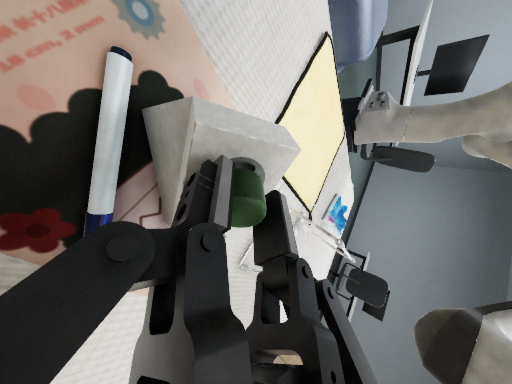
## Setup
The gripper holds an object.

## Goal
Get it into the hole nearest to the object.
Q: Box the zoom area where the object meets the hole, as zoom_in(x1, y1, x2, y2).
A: zoom_in(170, 120, 280, 230)
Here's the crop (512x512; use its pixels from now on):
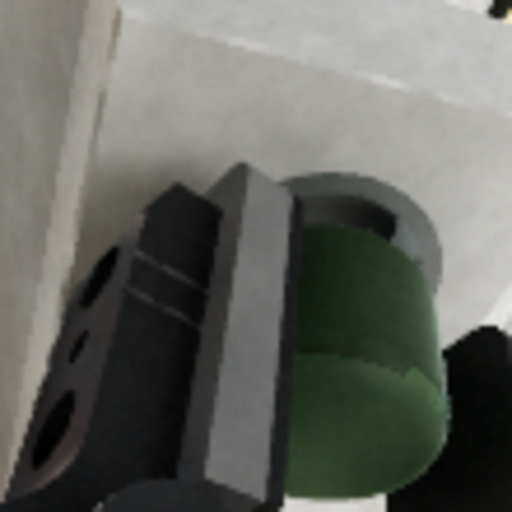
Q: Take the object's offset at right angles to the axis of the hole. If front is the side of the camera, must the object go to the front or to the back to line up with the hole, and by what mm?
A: To the back, 2 mm.
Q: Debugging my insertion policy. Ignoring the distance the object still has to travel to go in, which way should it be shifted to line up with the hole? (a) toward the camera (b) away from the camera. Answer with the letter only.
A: b
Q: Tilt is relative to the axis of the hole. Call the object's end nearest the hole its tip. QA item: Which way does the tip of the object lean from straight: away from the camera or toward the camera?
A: The tip leans 3° away from the camera.
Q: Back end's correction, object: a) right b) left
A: a
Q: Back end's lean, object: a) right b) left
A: b
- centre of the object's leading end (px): (316, 310)
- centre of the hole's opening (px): (310, 289)
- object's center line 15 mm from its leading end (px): (314, 408)
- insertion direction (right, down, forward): [-0.26, -0.75, 0.61]
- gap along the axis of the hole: 0.005 m
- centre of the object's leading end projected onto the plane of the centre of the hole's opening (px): (308, 281)
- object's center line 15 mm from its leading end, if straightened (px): (342, 406)
